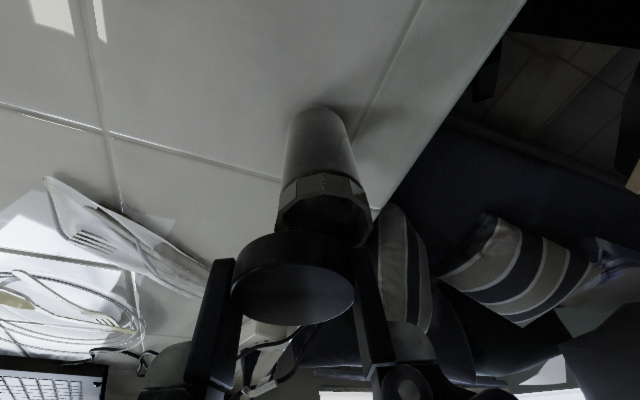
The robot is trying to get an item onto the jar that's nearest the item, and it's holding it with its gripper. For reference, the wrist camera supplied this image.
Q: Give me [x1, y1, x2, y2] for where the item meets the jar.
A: [190, 120, 420, 350]
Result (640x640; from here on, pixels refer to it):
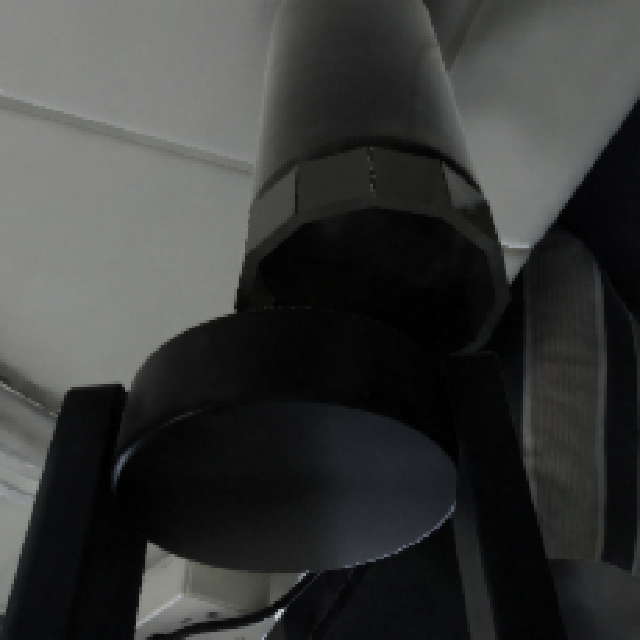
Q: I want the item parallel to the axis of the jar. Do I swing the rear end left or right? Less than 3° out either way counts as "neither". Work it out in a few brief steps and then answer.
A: Leading end at (292, 413)
10 mm back along its center line: (291, 479)
If it were straight, that would be at (290, 478)
The difference has a component of 1.0 px right
At about 7.66 px/mm, that's 1.0 / 7.66 = 0.1 mm
Its rear end leans asin(0.1 / 10) = 1° that way, so its leading end points left
So: neither
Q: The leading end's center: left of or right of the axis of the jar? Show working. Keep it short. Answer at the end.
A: Leading end at (292, 413), jar at (373, 305)
Gap along the axis ≈ 9.7 mm
Pushed straight on, it lands at (294, 359)
Its miss has a component of 79.8 px left
Scale that way ≈ 6.75 px/mm
Offset = 79.8 / 6.75 = 11.8 mm
So: left
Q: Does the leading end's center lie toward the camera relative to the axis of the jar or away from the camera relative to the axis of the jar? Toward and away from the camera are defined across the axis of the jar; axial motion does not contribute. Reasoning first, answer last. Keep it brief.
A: Leading end at (292, 413), jar at (373, 305)
Gap along the axis ≈ 9.7 mm
Pushed straight on, it lands at (294, 359)
Its miss has a component of 52.7 px away from the camera
Scale that way ≈ 4.54 px/mm
Offset = 52.7 / 4.54 = 11.6 mm
So: away
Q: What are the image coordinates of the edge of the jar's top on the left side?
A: (233, 308)
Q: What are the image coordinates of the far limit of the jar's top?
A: (370, 391)
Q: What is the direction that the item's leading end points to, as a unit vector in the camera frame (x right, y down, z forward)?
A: [-0.06, -0.65, 0.76]
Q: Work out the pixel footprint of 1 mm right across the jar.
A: 7.0
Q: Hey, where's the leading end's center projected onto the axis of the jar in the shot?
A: (378, 358)
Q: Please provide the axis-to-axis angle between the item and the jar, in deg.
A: 2
